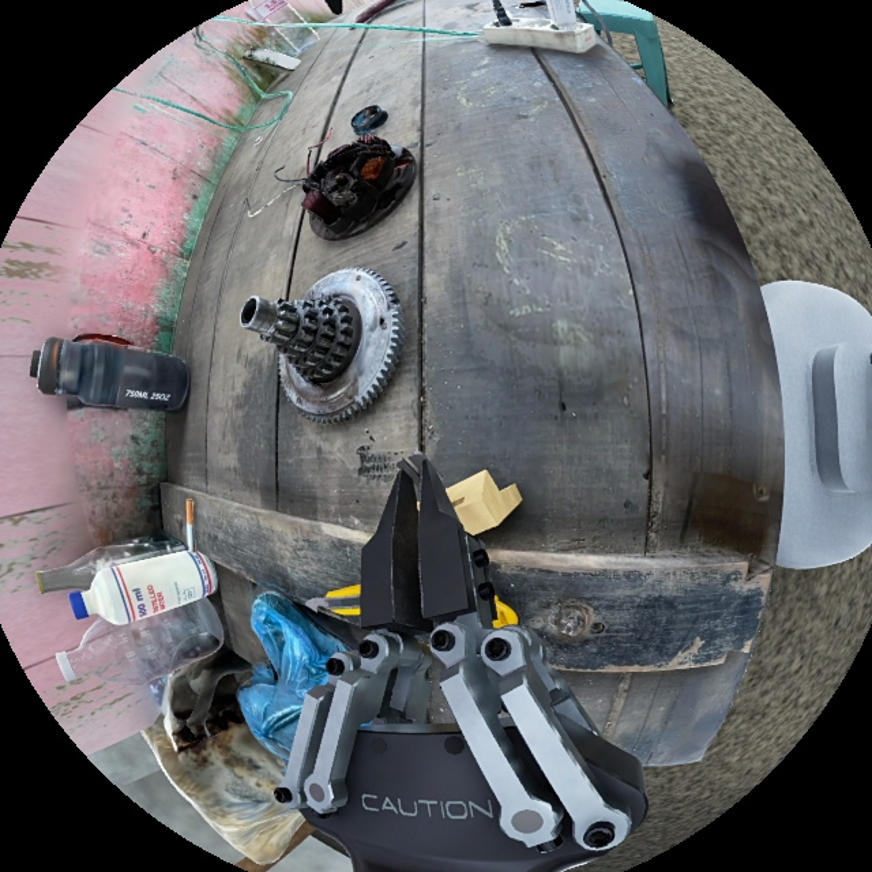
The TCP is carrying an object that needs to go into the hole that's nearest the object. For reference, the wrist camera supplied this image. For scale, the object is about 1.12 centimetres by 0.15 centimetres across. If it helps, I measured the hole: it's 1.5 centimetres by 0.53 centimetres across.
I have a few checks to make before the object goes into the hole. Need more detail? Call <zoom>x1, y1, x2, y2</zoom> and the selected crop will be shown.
<zoom>350, 410, 490, 550</zoom>
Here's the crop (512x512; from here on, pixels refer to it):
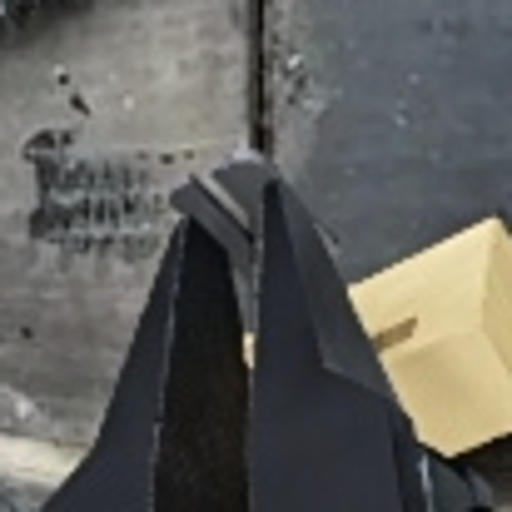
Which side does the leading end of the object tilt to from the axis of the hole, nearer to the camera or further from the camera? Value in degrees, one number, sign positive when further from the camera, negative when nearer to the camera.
27
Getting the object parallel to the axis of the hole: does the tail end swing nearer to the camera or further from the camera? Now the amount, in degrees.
27° further
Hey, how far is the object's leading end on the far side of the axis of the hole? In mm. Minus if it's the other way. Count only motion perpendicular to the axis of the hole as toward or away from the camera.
0.4
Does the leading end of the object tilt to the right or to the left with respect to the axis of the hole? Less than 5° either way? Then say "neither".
right
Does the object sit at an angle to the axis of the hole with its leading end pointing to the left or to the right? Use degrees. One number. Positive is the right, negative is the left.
8
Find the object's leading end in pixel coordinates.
(302, 271)
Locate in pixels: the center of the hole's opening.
(358, 351)
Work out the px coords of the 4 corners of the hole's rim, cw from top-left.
(308, 364), (419, 313), (412, 337), (298, 388)
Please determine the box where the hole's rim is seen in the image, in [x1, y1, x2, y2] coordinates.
[298, 313, 419, 388]
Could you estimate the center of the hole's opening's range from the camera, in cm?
13.4 cm
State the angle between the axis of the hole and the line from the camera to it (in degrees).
69
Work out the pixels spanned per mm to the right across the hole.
9.0
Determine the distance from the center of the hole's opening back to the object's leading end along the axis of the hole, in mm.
11.3
